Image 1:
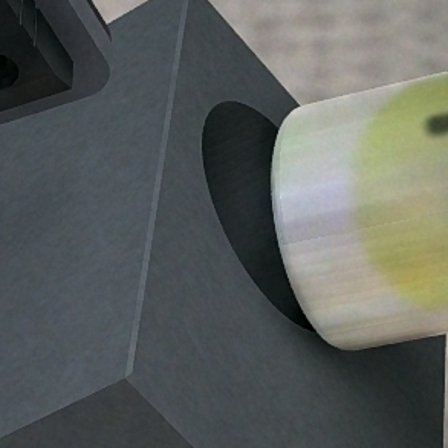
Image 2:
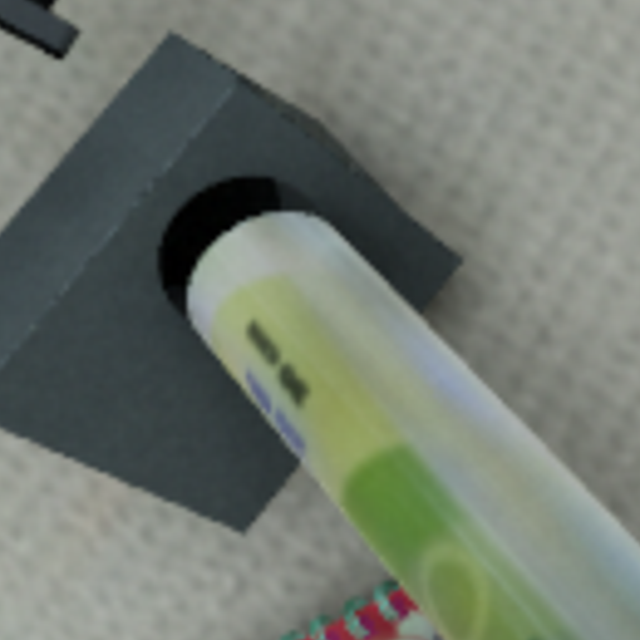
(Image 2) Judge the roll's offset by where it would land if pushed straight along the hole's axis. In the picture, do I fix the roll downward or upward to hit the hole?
Fix it upward in the picture.

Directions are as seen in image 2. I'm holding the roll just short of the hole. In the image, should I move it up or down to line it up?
up

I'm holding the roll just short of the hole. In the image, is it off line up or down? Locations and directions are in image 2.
down

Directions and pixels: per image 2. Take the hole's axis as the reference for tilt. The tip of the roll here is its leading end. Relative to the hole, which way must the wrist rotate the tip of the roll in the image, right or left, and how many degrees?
Right, 3 degrees

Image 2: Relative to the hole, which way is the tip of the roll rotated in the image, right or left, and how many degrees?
Left, 3 degrees

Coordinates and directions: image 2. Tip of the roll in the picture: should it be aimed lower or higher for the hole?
lower

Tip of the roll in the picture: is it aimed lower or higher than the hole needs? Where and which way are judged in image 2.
higher

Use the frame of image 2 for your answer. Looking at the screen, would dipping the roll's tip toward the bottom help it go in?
Yes

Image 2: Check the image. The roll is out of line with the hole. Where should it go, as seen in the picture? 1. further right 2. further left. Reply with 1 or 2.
2
